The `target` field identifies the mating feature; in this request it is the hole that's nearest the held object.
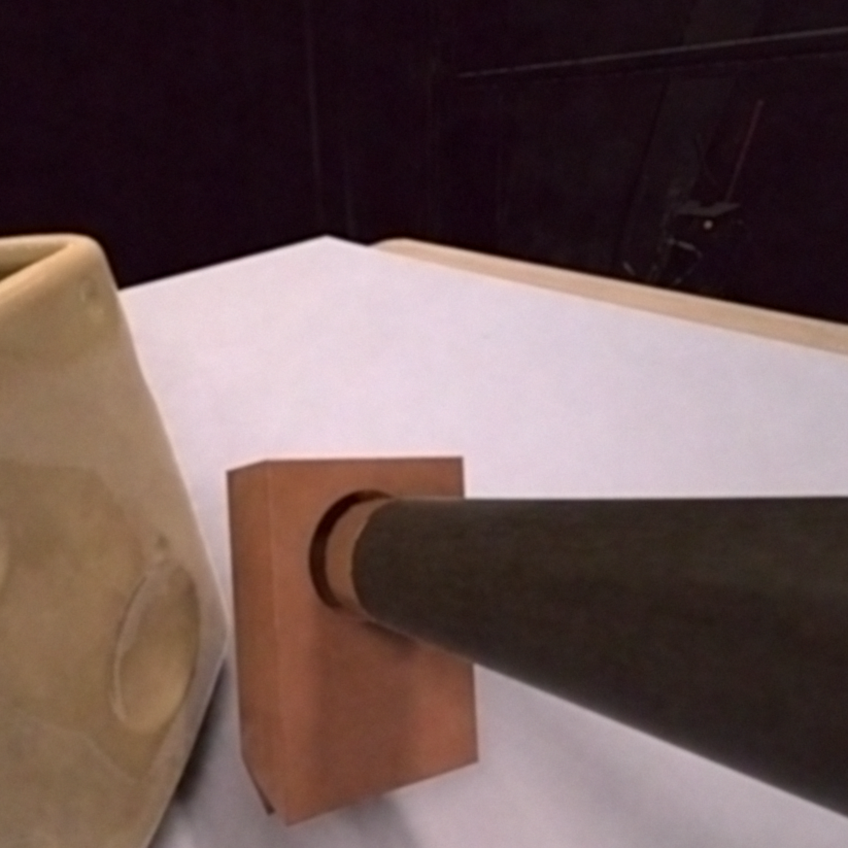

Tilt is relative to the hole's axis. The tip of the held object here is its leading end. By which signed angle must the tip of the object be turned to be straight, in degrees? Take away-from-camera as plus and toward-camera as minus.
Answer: +2°
